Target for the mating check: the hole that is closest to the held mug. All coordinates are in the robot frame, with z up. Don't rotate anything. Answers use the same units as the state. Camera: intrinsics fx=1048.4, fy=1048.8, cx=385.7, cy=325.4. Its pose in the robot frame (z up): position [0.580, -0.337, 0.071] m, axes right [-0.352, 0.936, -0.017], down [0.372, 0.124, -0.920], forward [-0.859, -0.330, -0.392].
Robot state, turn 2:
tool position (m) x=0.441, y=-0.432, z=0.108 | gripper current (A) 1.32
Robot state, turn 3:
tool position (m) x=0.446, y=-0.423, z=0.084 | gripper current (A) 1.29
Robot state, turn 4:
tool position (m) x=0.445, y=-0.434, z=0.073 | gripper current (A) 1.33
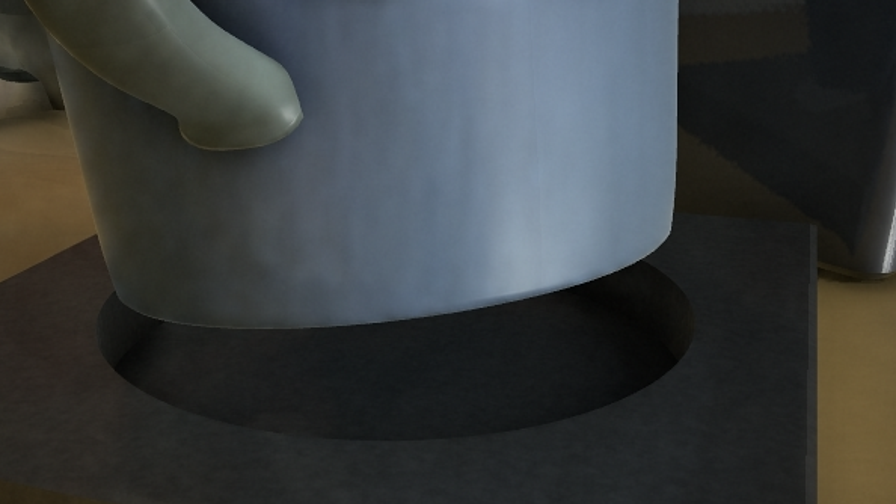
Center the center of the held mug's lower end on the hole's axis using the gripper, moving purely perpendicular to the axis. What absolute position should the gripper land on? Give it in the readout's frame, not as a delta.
x=0.444, y=-0.434, z=0.073
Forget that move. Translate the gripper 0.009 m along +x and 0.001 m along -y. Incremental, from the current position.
x=0.009, y=-0.001, z=0.000
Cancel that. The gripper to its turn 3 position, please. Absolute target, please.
x=0.446, y=-0.423, z=0.084
